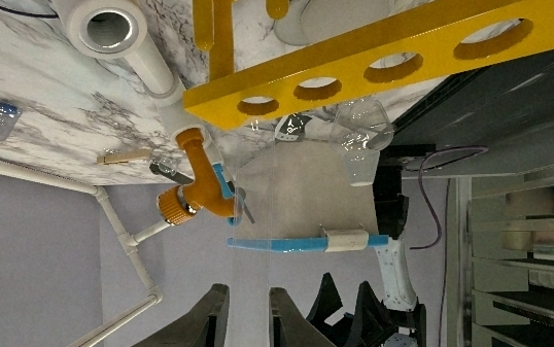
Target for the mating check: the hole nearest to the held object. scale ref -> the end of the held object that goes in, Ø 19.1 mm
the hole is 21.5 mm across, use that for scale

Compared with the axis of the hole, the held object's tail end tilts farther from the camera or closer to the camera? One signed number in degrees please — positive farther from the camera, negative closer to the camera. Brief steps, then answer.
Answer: If it were straight, the held object would be seen about 68° from end-on
It's seen about 64° from end-on
Its tail end leans 68 - 64 = 4° closer to the camera, so its leading end points farther from the camera
=> -4
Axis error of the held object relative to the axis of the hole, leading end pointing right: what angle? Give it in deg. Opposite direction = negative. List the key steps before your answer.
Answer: Leading end at (257, 118)
50 mm back along its center line: (253, 212)
If it were straight, that would be at (260, 213)
The difference has a component of 6.9 px left
At about 1.92 px/mm, that's 6.9 / 1.92 = 3.6 mm
Its tail end leans asin(3.6 / 50) = 4° that way, so its leading end points right
=> 4
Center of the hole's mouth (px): (258, 106)
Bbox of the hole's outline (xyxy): [237, 96, 278, 115]
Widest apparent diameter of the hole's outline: 42 px
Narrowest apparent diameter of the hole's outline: 18 px
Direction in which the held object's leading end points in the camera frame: [0.04, -1.00, 0.09]
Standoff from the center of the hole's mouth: 6.1 mm
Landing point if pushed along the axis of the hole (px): (256, 107)
